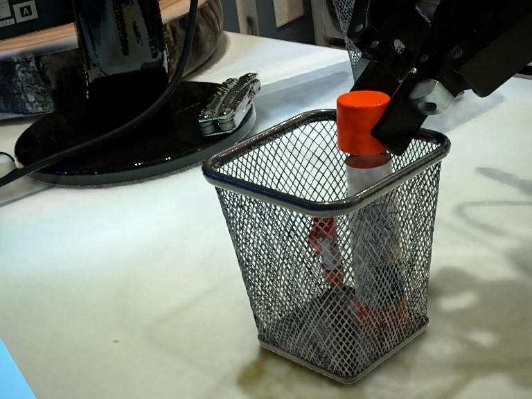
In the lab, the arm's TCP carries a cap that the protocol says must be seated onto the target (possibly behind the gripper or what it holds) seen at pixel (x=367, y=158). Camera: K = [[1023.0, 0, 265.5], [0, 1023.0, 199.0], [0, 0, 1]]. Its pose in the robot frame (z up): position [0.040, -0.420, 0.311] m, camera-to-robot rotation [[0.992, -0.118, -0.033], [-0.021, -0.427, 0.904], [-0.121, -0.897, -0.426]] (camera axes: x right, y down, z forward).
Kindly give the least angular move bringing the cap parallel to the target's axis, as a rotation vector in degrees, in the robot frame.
[2, -4, 0]
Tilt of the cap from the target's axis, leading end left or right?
left
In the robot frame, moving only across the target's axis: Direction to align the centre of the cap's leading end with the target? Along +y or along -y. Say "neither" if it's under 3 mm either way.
neither
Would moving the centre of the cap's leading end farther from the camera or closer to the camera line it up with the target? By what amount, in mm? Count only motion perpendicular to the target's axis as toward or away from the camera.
1 mm closer
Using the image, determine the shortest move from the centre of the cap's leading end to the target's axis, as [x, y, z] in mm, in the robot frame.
[1.3, -0.9, 0.0]
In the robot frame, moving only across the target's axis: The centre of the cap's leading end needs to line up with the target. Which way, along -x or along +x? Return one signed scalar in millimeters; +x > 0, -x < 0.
+1
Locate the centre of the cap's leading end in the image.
(364, 145)
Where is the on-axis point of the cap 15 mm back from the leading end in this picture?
(363, 117)
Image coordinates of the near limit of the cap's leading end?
(364, 155)
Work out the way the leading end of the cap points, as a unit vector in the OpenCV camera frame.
[0.05, 0.92, 0.40]
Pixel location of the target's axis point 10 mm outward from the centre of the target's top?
(366, 140)
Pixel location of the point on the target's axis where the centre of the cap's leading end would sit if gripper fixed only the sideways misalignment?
(366, 146)
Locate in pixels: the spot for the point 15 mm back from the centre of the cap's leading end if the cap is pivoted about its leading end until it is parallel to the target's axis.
(361, 118)
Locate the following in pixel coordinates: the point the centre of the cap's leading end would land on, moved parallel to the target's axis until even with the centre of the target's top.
(365, 158)
